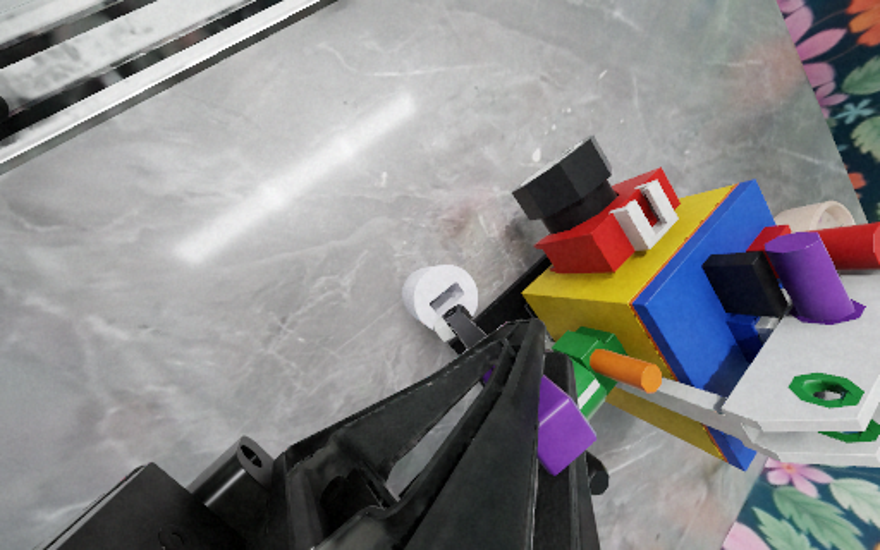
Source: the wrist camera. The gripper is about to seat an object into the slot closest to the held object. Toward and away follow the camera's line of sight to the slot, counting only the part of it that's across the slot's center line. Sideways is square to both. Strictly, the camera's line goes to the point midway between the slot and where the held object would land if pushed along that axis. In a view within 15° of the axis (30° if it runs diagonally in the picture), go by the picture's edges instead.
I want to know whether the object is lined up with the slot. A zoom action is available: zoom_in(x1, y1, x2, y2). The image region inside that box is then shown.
zoom_in(390, 230, 570, 410)
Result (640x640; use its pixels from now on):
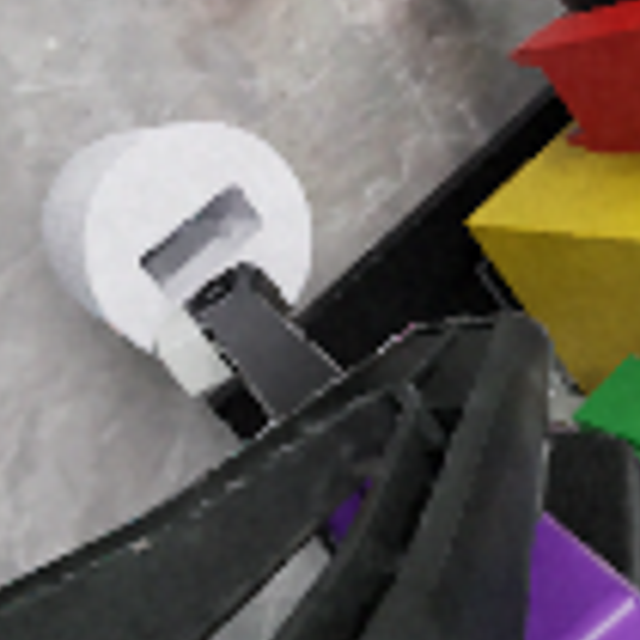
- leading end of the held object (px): [212, 310]
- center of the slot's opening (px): [203, 242]
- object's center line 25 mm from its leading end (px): [244, 349]
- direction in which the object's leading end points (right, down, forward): [-0.16, -0.08, 0.98]
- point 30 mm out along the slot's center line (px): [265, 257]
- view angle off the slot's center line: 19°
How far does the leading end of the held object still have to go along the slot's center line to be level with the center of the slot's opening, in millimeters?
Unclear at this size: roughly 0 to 16 mm. A closer look would settle it.
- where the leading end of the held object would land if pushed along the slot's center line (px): [209, 308]
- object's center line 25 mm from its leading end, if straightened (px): [264, 334]
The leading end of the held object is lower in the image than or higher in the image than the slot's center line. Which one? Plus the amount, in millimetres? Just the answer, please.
11.1 mm lower
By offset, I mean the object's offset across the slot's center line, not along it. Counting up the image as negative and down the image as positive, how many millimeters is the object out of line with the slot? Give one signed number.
+11.1 mm
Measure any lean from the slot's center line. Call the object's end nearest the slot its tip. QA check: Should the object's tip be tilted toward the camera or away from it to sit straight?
The tip should be tilted 5° toward the camera.
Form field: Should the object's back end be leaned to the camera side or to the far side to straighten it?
The back end should be leaned 5° to the far side.
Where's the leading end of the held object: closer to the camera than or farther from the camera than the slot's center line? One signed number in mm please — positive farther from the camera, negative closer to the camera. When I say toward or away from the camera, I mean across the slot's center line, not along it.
5.3
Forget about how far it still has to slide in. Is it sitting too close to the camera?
No
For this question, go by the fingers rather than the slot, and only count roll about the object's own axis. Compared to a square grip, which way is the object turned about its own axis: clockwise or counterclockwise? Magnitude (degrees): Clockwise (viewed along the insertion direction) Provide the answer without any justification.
1° clockwise
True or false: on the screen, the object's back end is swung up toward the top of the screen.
False
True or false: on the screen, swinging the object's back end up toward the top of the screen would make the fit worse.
False
